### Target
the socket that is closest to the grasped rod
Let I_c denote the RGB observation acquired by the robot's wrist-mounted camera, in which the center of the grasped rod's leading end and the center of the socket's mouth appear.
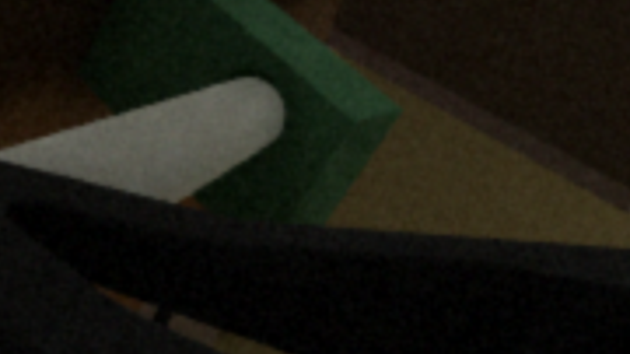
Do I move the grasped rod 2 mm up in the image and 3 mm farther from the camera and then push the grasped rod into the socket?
Not yet. Tilt the grasped rod's tail end 4 degrees up in the image and 17 degrees farther from the camera, pivoting on its leading end. Then make that move, and push it straight in.
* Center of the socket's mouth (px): x=250, y=105
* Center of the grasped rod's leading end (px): x=249, y=113
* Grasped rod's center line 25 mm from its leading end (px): x=214, y=129
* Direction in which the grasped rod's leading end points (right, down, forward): [0.32, -0.03, 0.95]
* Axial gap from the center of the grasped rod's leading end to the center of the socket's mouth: 5 mm
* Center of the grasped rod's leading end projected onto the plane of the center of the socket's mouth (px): x=262, y=110
